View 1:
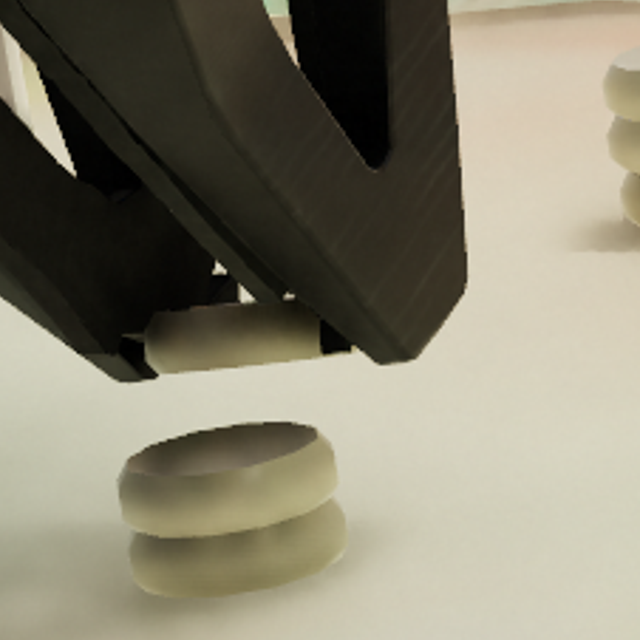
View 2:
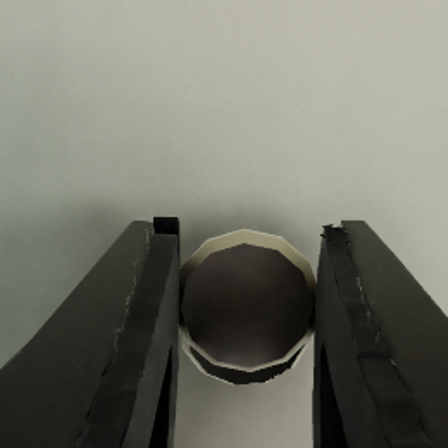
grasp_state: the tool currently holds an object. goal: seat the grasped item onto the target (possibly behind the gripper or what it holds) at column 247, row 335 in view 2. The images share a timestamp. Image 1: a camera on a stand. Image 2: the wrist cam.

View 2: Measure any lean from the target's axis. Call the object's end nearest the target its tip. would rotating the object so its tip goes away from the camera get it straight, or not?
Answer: no
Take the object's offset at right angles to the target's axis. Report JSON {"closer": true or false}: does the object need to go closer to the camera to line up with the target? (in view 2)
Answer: {"closer": false}
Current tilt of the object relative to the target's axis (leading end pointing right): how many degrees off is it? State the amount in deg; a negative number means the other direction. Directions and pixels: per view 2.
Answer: +2
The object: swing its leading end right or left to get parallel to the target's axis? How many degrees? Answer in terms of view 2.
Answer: Left, 2°
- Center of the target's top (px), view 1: [222, 449]
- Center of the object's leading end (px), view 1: [259, 363]
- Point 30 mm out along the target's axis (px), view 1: [153, 46]
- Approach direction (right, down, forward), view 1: [0.17, 0.96, 0.24]
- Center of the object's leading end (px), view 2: [246, 296]
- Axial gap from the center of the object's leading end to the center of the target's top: 4.4 mm
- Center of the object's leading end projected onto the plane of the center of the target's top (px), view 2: [244, 281]
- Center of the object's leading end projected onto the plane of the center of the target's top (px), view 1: [269, 420]
